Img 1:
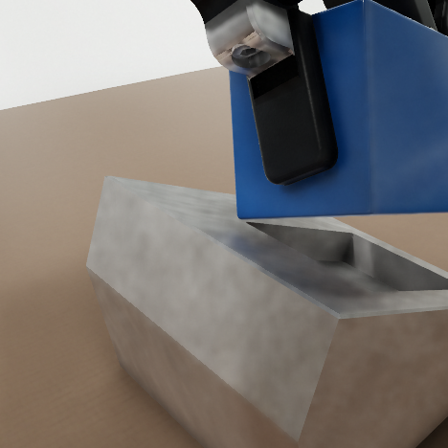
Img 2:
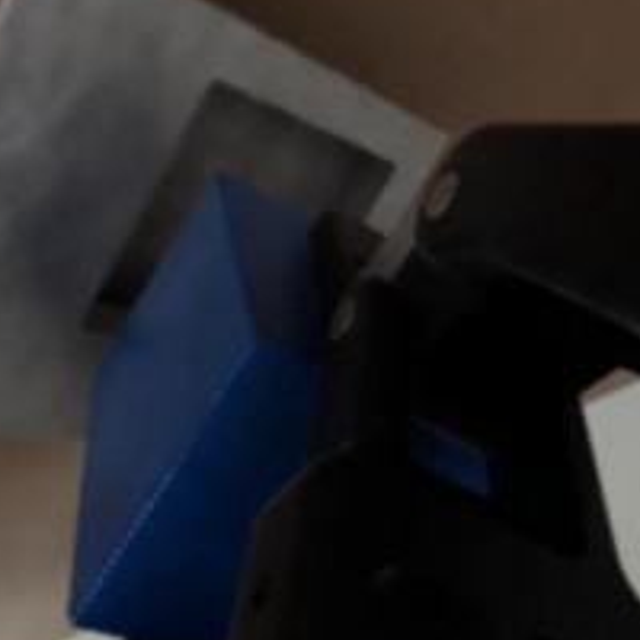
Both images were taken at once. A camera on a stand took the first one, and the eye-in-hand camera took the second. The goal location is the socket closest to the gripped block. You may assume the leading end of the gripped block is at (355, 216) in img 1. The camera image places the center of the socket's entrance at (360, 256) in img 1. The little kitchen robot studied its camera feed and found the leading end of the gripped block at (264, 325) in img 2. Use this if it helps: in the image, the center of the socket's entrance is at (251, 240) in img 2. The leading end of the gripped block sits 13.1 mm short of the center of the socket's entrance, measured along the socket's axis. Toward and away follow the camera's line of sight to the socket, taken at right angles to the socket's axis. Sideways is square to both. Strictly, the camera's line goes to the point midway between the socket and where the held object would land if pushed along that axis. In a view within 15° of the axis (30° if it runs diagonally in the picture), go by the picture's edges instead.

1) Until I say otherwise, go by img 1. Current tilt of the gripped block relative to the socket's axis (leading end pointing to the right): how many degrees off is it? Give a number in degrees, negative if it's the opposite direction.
20
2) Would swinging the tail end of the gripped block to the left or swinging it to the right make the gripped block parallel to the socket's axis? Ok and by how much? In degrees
right, 20°
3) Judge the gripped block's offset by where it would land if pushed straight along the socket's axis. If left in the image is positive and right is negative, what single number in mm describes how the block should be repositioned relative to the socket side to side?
-5.2 mm
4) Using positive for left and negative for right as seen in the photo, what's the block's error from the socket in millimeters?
+5.2 mm
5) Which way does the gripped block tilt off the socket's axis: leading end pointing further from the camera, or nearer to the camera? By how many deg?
nearer, 8°
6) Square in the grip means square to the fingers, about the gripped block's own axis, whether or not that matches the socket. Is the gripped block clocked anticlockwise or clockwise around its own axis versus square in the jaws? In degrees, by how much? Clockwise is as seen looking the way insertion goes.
clockwise, 1°
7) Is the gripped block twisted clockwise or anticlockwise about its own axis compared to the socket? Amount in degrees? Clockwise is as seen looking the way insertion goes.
anticlockwise, 1°
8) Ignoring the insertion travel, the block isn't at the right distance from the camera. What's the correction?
Move it farther from the camera.
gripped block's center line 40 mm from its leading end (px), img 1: (350, 75)
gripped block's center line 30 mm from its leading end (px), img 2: (294, 439)
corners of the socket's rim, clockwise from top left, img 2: (211, 76), (398, 164), (281, 363), (77, 330)
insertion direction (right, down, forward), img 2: [-0.49, -0.41, 0.77]
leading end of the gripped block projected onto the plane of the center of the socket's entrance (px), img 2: (232, 288)
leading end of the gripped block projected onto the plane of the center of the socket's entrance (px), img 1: (342, 257)
